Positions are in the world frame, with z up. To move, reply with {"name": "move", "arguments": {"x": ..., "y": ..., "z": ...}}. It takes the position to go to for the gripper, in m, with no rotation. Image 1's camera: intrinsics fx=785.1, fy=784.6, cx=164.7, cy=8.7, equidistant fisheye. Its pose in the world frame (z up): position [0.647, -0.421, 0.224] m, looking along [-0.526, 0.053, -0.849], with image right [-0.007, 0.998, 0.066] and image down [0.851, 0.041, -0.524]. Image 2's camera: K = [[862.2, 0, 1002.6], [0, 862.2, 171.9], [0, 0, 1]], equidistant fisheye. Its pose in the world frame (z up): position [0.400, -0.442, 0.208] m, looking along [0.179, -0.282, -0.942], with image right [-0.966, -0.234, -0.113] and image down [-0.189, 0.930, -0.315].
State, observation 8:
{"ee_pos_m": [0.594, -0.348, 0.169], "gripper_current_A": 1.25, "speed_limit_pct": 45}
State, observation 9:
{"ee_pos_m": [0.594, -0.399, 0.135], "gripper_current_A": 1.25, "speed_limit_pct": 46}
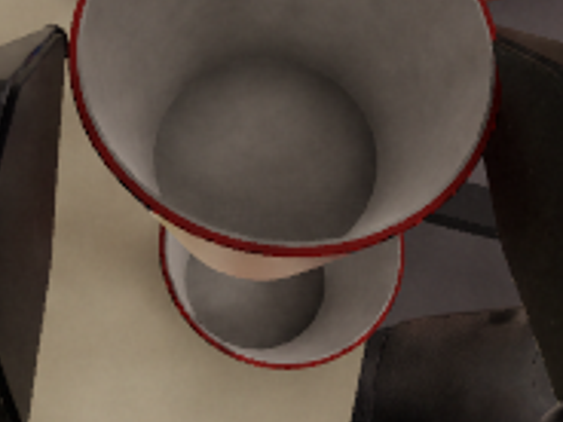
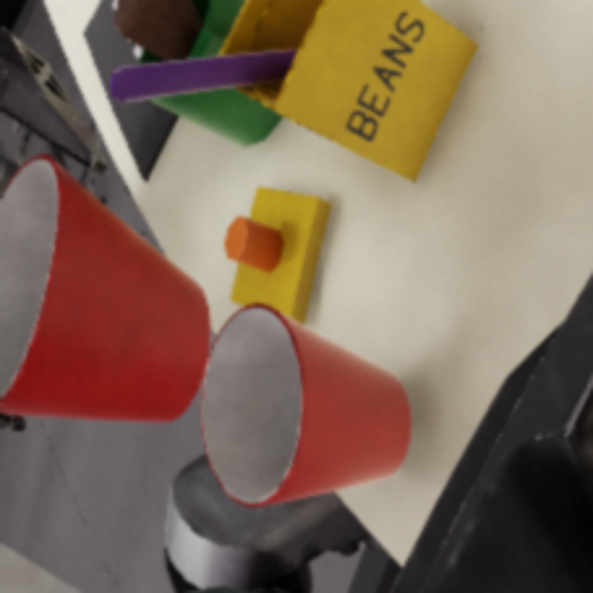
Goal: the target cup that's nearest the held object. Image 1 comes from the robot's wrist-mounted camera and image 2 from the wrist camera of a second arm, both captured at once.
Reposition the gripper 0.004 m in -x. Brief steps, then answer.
Now at [0.594, -0.399, 0.135]
Move by [-0.004, 0.000, 0.000]
x: 0.594 - 0.004 = 0.590
y: -0.399 + 0.000 = -0.399
z: 0.135 + 0.000 = 0.135
Answer: {"name": "move", "arguments": {"x": 0.590, "y": -0.399, "z": 0.135}}

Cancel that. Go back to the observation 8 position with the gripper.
{"name": "move", "arguments": {"x": 0.594, "y": -0.348, "z": 0.169}}
